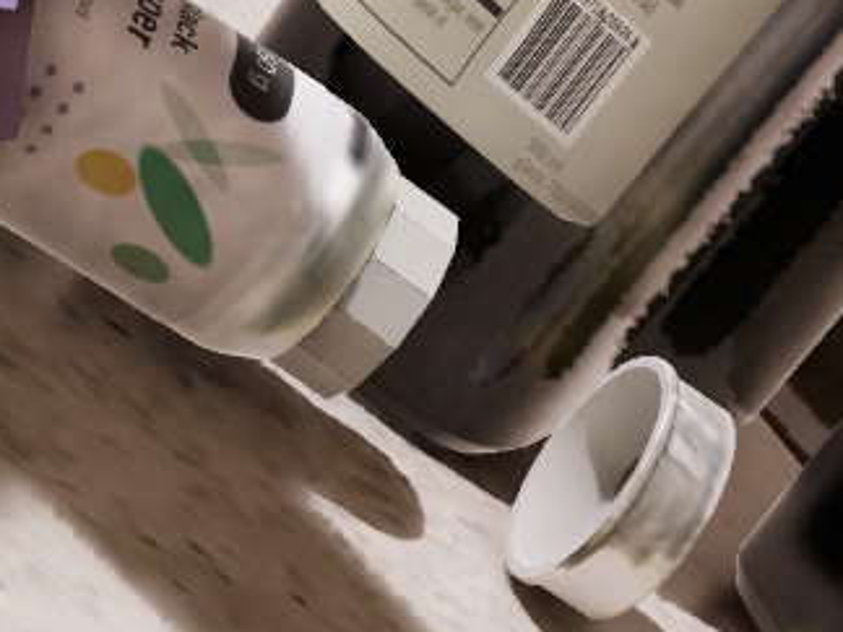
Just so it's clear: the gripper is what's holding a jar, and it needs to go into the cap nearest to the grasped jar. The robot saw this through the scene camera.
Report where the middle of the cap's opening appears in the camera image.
[587, 467]
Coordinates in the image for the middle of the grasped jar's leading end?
[384, 303]
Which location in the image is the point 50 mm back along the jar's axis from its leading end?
[137, 124]
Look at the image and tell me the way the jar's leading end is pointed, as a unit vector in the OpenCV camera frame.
[0.75, 0.55, 0.37]
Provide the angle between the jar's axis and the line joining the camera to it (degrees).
72 degrees
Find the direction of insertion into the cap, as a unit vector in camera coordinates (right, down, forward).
[0.74, 0.54, 0.40]
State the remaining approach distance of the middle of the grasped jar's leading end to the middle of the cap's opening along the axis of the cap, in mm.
44.2 mm
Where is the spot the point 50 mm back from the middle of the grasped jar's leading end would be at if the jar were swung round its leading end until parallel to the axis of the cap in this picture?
[137, 129]
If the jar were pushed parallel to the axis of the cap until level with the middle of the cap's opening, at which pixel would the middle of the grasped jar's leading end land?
[595, 451]
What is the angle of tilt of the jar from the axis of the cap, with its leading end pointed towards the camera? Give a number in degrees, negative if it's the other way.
1
